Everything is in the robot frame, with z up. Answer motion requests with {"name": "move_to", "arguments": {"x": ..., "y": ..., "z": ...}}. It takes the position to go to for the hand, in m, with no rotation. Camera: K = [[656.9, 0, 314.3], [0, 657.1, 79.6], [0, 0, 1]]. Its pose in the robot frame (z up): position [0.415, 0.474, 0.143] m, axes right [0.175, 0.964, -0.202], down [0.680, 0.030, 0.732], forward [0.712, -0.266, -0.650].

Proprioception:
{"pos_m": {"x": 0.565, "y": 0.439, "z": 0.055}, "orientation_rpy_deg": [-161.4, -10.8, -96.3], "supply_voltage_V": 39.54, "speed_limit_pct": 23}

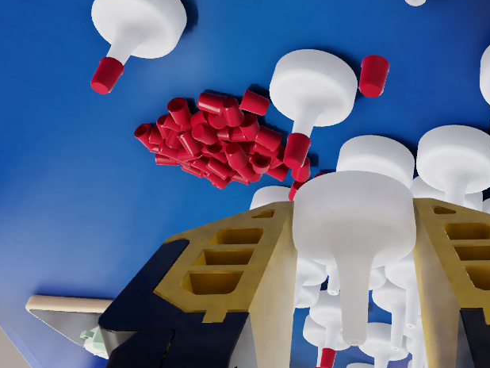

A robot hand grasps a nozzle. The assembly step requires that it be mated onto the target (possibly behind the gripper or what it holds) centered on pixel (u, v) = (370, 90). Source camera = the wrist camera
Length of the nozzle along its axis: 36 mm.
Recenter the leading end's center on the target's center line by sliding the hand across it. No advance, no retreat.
{"name": "move_to", "arguments": {"x": 0.557, "y": 0.439, "z": 0.055}}
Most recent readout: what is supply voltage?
39.54 V
